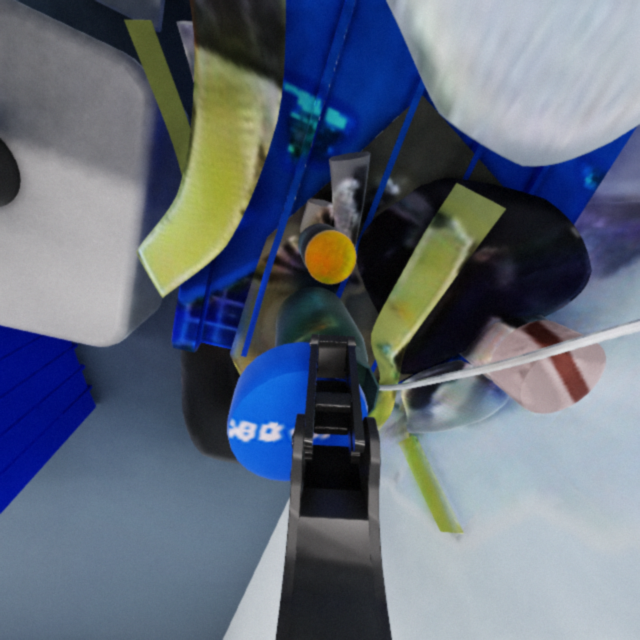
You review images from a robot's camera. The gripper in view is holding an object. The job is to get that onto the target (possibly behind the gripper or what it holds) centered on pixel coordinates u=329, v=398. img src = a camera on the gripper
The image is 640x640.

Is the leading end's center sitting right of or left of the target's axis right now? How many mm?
20 mm left

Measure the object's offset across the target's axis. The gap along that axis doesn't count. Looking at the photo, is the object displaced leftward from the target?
Yes

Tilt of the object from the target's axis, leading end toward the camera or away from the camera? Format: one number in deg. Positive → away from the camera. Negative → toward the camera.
+0.9

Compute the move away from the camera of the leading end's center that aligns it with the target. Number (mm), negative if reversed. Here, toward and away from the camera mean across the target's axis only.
+13

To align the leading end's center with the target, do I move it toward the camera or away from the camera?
away

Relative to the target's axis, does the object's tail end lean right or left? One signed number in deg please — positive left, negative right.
-3.0

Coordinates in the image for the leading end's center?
x=297, y=397

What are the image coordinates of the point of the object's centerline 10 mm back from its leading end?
x=299, y=408

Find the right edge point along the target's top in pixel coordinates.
x=379, y=389

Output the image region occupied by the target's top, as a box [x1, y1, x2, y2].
[279, 354, 378, 436]

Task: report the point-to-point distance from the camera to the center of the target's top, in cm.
18.5 cm

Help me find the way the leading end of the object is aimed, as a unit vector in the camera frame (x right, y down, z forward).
[-0.18, -0.37, 0.91]

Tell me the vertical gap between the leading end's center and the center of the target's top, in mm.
9

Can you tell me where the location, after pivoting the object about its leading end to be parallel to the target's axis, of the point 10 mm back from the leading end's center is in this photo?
x=298, y=408

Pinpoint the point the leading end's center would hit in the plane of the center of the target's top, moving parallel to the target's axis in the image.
x=296, y=388

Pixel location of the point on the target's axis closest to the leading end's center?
x=332, y=407
